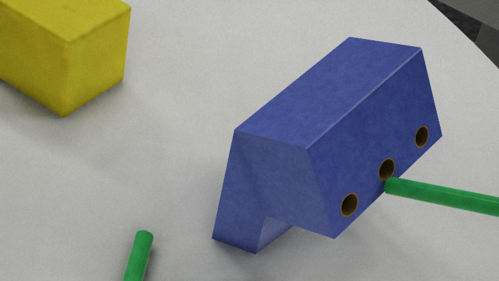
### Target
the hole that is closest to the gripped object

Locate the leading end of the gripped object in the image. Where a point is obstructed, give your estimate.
[390, 185]
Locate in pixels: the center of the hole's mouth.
[386, 169]
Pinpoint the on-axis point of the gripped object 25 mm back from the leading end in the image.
[436, 195]
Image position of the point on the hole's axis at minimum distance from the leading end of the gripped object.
[391, 170]
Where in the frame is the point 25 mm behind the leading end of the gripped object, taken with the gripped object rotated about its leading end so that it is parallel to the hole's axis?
[436, 198]
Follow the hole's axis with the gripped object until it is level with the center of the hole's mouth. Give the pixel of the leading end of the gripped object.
[385, 184]
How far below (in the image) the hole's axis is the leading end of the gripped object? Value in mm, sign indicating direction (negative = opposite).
6.3
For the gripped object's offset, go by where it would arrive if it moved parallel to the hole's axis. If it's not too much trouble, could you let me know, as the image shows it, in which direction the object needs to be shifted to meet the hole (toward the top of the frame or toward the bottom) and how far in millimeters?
Toward the top of the frame, 6.3 mm
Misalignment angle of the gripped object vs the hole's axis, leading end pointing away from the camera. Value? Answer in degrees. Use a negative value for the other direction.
1
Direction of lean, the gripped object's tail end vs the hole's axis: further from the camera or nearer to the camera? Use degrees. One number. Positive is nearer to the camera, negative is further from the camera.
1
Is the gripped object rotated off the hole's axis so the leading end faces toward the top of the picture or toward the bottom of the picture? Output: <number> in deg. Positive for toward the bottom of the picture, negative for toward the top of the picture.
3
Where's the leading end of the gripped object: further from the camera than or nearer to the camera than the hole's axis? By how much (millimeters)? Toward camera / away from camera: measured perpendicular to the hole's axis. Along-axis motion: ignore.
2.2 mm further
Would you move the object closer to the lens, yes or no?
Yes
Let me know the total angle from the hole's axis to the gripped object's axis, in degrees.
3
